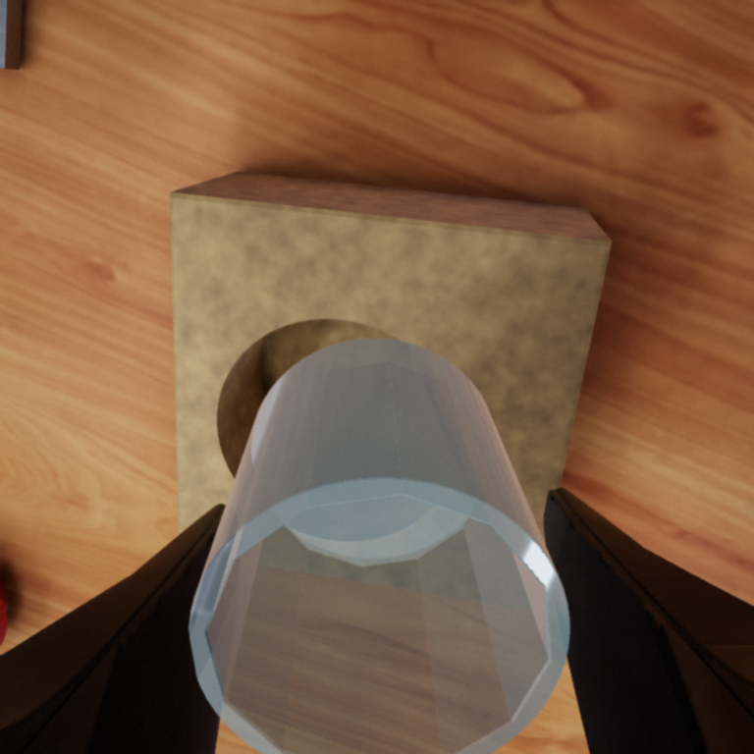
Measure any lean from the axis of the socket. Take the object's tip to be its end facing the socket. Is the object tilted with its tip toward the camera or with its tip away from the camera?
It's tilted 4° with its tip away from the camera.
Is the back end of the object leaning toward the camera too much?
Yes
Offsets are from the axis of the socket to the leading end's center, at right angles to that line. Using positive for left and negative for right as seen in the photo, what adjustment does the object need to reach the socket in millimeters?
+10.6 mm
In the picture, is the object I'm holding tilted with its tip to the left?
Yes
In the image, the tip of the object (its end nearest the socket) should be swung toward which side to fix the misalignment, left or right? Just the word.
right
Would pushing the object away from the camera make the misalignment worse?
No
